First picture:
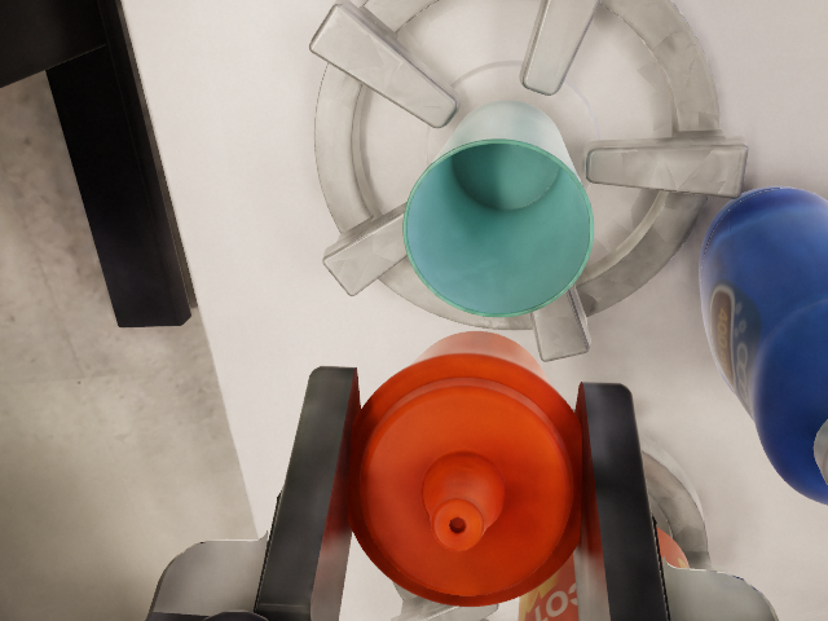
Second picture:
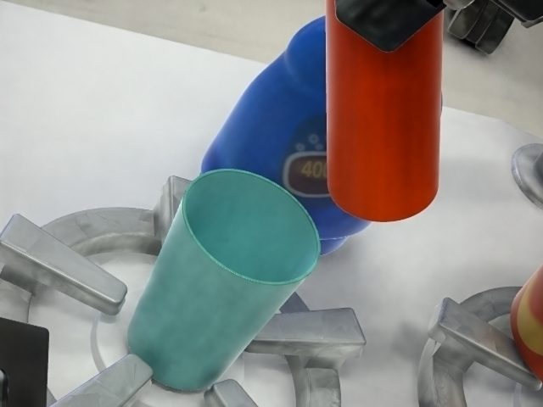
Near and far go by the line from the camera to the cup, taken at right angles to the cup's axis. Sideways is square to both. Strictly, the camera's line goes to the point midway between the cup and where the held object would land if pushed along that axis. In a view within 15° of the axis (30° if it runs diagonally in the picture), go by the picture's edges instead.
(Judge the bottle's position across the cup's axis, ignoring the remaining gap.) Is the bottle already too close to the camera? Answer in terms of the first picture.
No
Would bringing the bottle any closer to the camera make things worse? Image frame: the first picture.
No
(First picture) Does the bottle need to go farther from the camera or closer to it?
Closer to the camera, by 29.8 mm.
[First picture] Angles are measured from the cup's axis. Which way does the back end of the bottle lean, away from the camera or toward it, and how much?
Toward the camera, 26 degrees.
